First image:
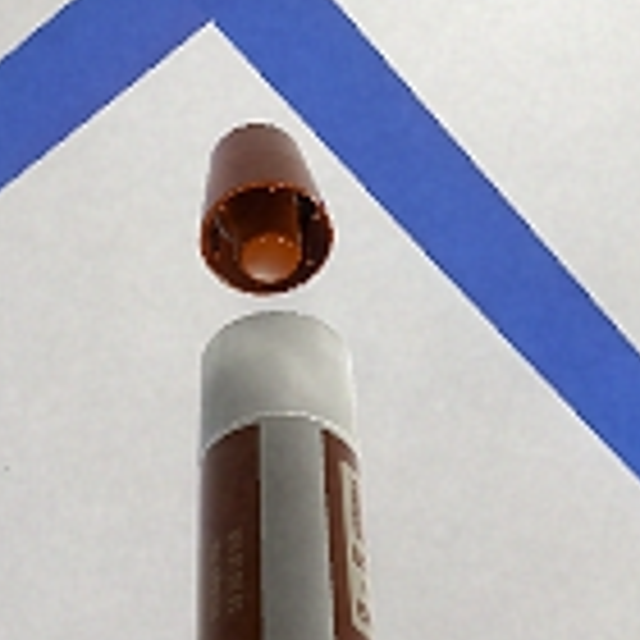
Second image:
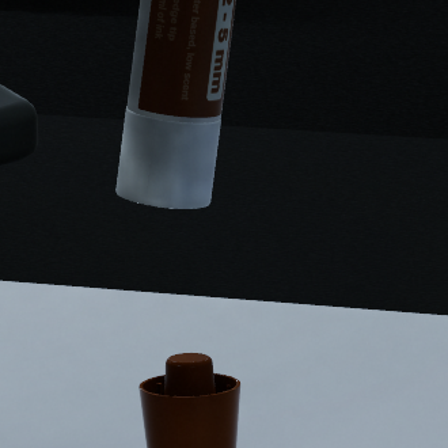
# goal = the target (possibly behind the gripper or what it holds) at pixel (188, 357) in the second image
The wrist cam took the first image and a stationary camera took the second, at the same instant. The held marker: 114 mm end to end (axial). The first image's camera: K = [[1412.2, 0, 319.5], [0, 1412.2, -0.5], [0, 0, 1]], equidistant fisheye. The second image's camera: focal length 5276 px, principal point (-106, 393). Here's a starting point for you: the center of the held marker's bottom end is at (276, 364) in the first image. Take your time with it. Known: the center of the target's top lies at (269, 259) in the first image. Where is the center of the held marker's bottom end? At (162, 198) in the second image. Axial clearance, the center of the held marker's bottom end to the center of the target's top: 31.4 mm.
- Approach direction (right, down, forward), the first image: [-0.10, -0.36, 0.93]
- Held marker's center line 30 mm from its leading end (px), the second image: (182, 40)
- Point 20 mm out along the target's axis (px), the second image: (185, 253)
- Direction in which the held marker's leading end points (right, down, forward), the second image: [-0.11, 0.96, 0.24]
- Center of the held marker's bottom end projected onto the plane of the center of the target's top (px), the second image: (168, 362)
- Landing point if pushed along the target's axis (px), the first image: (258, 229)

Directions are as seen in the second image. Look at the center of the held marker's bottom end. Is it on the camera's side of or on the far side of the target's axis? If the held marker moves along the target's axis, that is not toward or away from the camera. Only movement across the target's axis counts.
Camera's side

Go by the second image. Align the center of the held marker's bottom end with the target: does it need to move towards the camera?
No
